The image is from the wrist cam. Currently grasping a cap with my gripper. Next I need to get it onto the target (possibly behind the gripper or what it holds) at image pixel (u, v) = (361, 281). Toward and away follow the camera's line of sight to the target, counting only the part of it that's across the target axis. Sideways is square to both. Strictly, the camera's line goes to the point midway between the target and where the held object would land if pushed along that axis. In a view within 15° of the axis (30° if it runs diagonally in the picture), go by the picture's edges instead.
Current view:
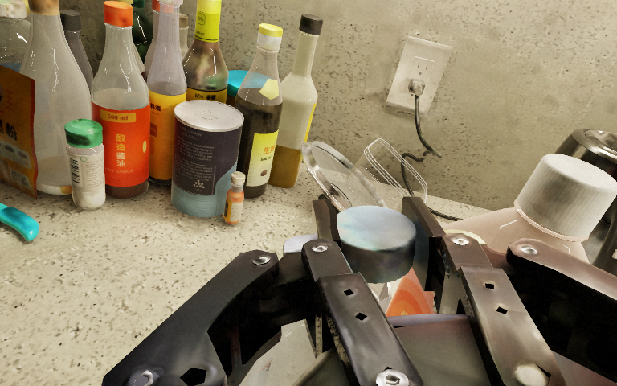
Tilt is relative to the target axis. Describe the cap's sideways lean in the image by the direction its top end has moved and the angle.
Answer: Left, 13°
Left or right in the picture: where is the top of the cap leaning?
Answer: Left
